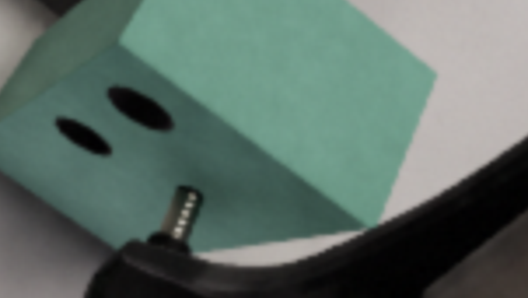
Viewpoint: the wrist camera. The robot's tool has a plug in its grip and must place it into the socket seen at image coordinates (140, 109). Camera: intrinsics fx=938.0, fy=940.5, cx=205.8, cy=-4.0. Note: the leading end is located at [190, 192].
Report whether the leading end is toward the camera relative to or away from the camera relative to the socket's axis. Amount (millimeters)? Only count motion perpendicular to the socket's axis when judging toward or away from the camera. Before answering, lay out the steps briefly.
Leading end at [190, 192], socket at [140, 109]
Gap along the axis ≈ 3.1 mm
Pushed straight in, it lands at [198, 177]
Its miss has a component of 31.2 px away from the camera
Scale that way ≈ 2.03 px/mm
Offset = 31.2 / 2.03 = 15.4 mm
Answer: Away, 15.4 mm
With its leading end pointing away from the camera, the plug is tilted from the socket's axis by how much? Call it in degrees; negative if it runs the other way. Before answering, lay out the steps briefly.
If it were straight, the plug would be seen about 71° from end-on
It's seen about 69° from end-on
Its rear end leans 71 - 69 = 2° toward the camera, so its leading end points away from the camera
Answer: 2
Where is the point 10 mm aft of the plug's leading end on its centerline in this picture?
[171, 241]
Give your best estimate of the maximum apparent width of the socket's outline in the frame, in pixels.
66 px
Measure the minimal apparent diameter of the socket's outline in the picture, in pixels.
25 px
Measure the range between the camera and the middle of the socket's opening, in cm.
16.4 cm
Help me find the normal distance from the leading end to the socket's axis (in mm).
21.5 mm
